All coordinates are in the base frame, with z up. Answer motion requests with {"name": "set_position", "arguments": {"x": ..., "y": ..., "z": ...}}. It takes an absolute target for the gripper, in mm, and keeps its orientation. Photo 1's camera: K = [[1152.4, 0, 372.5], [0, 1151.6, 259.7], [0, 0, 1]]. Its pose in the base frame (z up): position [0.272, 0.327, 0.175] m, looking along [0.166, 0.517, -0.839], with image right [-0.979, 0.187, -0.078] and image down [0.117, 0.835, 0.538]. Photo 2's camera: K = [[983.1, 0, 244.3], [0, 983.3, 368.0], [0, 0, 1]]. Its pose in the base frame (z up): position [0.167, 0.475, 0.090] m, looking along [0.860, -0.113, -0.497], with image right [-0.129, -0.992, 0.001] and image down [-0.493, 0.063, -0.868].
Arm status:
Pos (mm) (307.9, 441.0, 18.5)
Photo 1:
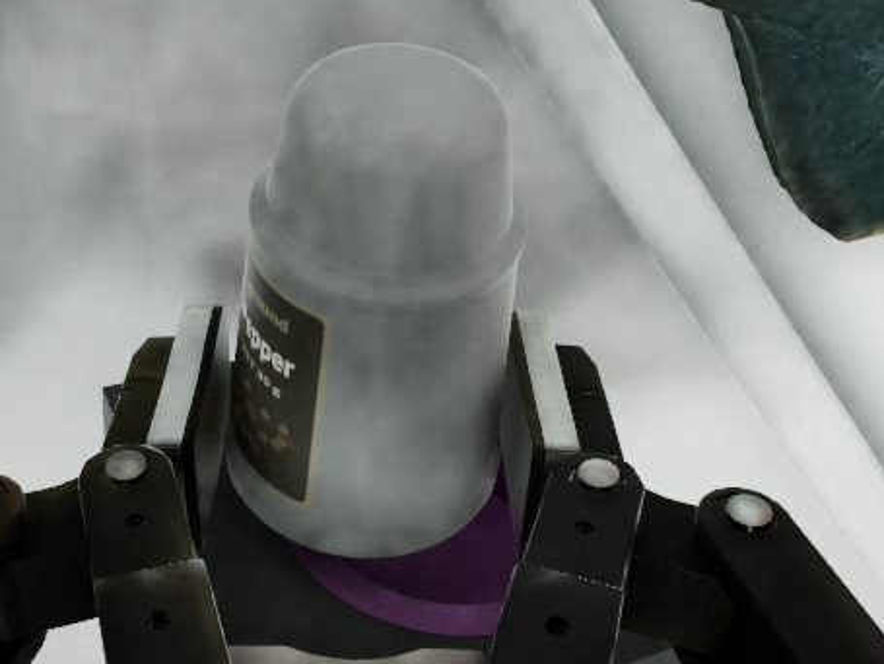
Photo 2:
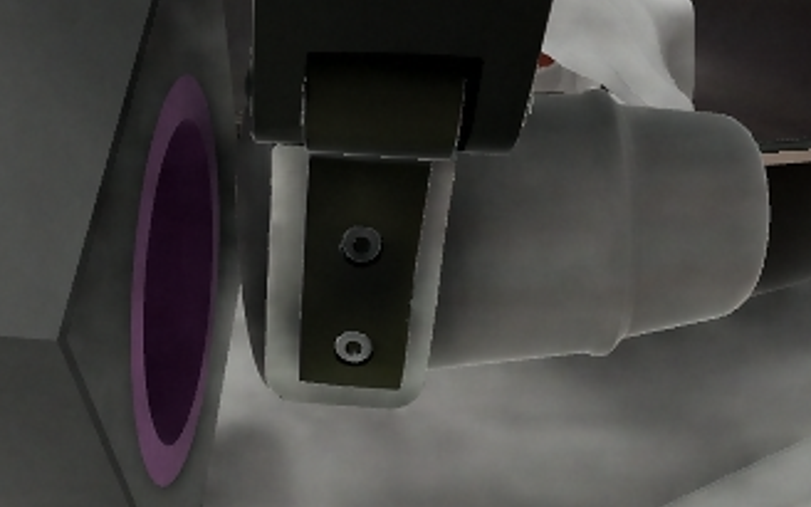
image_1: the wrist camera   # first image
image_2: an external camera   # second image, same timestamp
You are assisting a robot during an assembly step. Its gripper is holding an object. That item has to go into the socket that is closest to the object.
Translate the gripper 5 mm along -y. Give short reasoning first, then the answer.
Now at (307.9, 441.0, 18.5)
Move by (0.0, -5.0, 0.0)
x: 307.9 + 0.0 = 307.9
y: 441.0 - 5.0 = 436.0
z: 18.5 + 0.0 = 18.5
Final answer: {"name": "set_position", "arguments": {"x": 307.9, "y": 436.0, "z": 18.5}}
